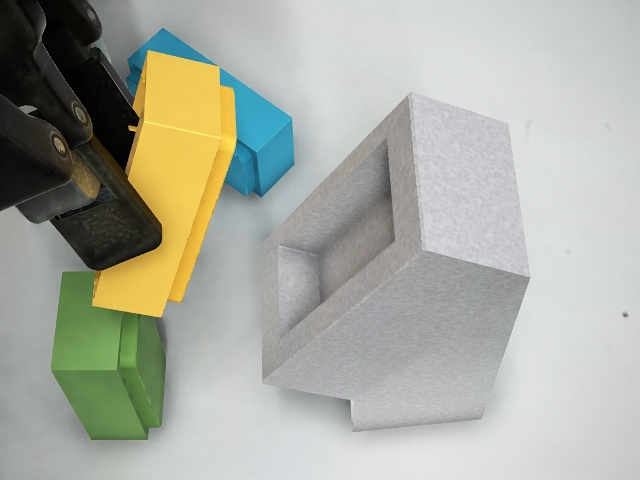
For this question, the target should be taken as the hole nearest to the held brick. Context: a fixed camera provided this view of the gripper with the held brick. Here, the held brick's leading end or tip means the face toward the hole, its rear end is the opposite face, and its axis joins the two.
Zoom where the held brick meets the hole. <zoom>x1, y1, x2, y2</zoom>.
<zoom>70, 60, 450, 440</zoom>
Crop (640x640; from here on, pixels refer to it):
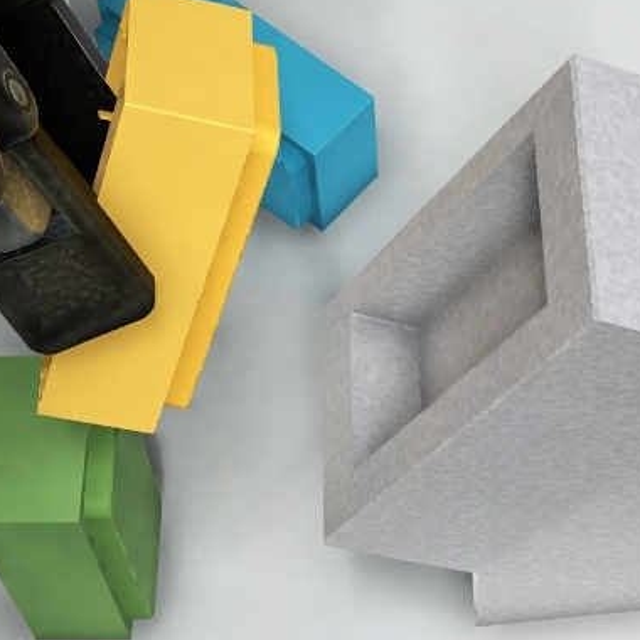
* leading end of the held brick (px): (230, 233)
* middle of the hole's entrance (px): (439, 308)
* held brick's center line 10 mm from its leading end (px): (168, 221)
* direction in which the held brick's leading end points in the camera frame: [0.95, 0.18, 0.27]
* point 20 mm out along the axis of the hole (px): (332, 282)
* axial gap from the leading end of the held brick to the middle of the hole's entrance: 38.6 mm
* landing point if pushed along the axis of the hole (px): (439, 287)
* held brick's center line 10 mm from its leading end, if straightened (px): (172, 218)
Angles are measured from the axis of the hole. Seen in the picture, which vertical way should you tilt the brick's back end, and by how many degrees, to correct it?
Up, 3°
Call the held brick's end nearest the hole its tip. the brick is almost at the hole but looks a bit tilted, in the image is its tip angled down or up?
its tip is angled up.
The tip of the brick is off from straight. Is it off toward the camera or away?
toward
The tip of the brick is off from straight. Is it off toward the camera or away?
toward
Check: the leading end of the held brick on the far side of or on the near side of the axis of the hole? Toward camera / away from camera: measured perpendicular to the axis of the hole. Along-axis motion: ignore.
far side
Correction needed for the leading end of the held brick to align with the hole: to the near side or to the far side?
near side
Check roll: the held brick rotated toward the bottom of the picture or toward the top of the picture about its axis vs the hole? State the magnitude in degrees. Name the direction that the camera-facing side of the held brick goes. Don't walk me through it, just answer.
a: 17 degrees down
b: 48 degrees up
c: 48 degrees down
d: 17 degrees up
d
